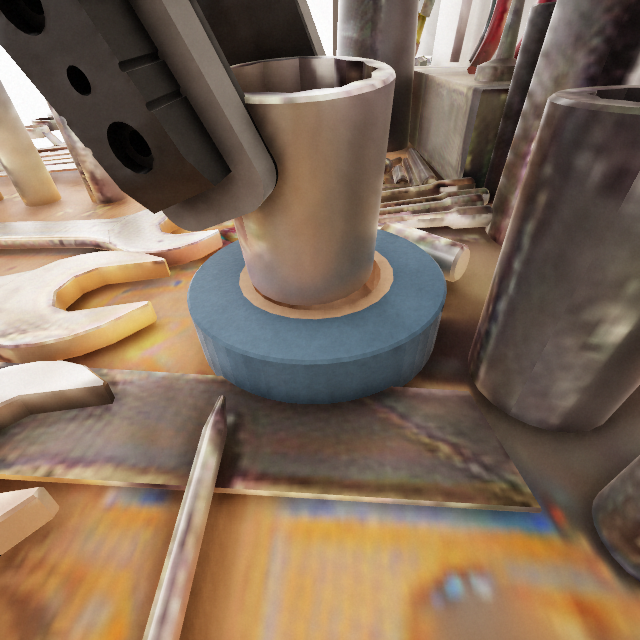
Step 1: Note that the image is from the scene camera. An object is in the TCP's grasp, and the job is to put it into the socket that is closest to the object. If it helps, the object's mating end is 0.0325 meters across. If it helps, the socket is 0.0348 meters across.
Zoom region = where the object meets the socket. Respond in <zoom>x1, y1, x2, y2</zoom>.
<zoom>110, 40, 470, 400</zoom>
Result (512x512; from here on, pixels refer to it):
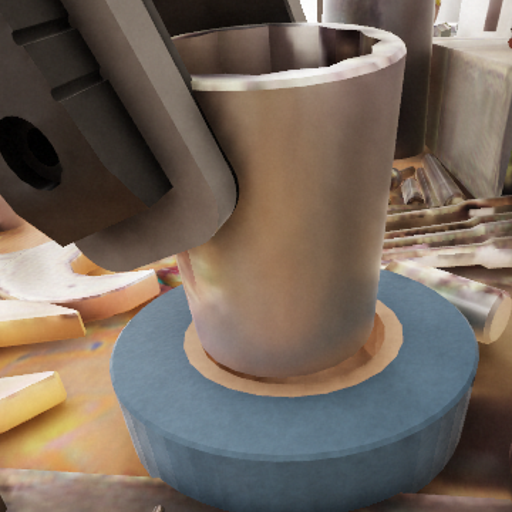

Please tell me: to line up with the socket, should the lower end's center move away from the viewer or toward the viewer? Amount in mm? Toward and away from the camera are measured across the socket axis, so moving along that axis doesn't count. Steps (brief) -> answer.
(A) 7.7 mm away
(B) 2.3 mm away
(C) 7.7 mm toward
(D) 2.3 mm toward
Lower end at (285, 317), socket at (293, 329)
Gap along the axis ≈ 4.0 mm
Pushed straight in, it lands at (286, 335)
Its miss has a component of 6.2 px toward the viewer
Scale that way ≈ 2.73 px/mm
Offset = 6.2 / 2.73 = 2.3 mm
Final answer: B

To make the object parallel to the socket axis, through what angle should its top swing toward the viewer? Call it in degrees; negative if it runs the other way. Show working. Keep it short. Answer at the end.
If it were straight, the object would be seen about 61° from end-on
It's seen about 54° from end-on
Its top leans 61 - 54 = 7° toward the viewer, so its lower end points away from the viewer
Final answer: -7

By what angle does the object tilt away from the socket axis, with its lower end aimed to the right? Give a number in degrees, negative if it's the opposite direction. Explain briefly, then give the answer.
Lower end at (285, 317)
30 mm back along its center line: (271, 138)
If it were straight, that would be at (274, 131)
The difference has a component of 3.2 px to the left
At about 7.14 px/mm, that's 3.2 / 7.14 = 0.4 mm
Its top leans asin(0.4 / 30) = 1° that way, so its lower end points to the right
Final answer: 1

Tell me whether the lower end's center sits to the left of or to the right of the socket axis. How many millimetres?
left, 1.3 mm

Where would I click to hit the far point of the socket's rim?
(290, 288)

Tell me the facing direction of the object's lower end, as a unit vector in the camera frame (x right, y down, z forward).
[0.04, 0.69, 0.72]
